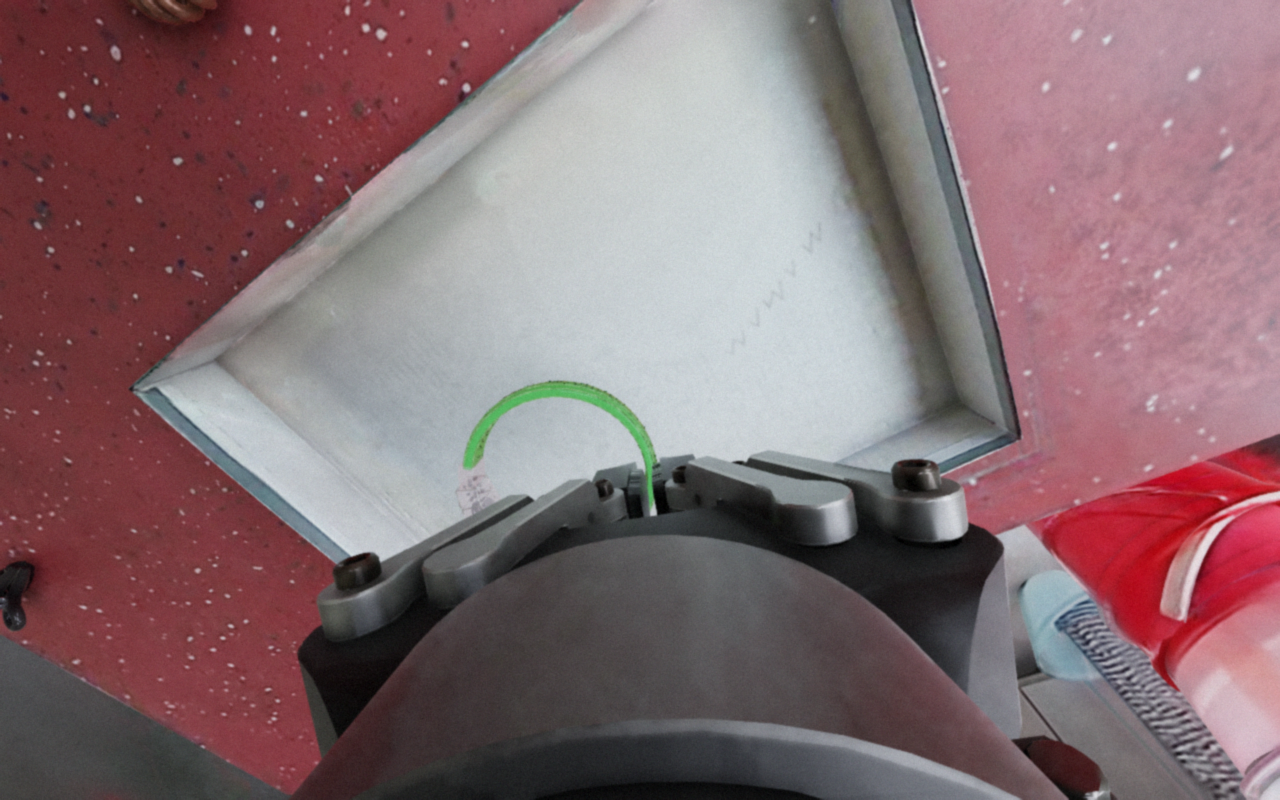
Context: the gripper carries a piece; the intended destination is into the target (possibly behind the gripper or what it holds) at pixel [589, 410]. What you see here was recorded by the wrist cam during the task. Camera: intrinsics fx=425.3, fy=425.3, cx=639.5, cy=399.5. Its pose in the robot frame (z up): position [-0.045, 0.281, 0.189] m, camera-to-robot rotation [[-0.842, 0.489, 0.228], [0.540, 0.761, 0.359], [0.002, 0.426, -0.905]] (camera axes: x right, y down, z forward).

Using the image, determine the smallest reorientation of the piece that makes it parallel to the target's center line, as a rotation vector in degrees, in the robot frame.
[-9, 7, 0]
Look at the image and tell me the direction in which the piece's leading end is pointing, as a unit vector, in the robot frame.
[0.13, 0.15, -0.98]
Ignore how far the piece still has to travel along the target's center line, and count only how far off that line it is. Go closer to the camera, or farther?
Closer.
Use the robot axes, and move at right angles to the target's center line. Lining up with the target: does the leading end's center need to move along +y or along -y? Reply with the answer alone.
-y
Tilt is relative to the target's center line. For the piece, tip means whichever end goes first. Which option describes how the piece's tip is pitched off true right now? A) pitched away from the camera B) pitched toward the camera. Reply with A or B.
A
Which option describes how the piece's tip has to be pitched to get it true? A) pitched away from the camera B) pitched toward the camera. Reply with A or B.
B
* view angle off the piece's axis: 25 degrees
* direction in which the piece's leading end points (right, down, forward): [-0.03, -0.24, 0.97]
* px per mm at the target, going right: 2.5
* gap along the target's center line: 9 mm
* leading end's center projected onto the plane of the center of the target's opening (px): (565, 458)
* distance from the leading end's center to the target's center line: 26 mm
